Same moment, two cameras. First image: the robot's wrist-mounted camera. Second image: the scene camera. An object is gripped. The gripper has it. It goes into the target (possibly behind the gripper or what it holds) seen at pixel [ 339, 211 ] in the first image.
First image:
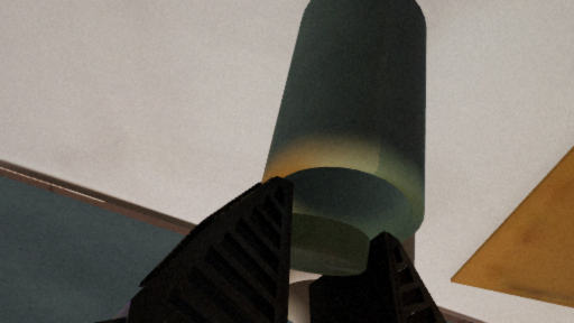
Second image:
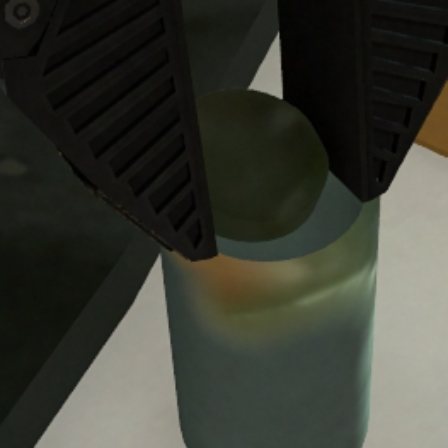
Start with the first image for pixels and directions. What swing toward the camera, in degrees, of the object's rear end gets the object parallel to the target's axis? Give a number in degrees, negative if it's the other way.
16
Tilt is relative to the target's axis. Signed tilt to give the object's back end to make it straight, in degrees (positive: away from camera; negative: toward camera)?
-16°
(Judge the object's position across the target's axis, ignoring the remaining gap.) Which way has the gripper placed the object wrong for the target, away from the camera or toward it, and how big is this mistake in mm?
Toward the camera, 1.5 mm.
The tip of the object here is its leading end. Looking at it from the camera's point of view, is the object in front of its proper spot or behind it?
front
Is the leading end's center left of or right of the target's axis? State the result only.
left
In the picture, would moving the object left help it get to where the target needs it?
No
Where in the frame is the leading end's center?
(310, 230)
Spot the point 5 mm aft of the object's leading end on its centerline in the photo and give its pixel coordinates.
(307, 253)
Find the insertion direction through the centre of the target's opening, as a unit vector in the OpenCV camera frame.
[0.17, -0.78, 0.61]
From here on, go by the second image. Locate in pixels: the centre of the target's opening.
(267, 186)
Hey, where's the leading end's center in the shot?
(241, 175)
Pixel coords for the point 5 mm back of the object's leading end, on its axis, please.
(247, 157)
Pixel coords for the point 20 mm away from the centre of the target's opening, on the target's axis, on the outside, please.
(264, 98)
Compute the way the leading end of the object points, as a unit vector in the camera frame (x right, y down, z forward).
[-0.22, 0.60, 0.77]
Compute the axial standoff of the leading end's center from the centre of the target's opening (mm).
7.2 mm
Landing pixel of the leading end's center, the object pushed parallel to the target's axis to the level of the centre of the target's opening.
(242, 206)
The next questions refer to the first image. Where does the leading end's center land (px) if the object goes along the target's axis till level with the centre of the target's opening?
(315, 204)
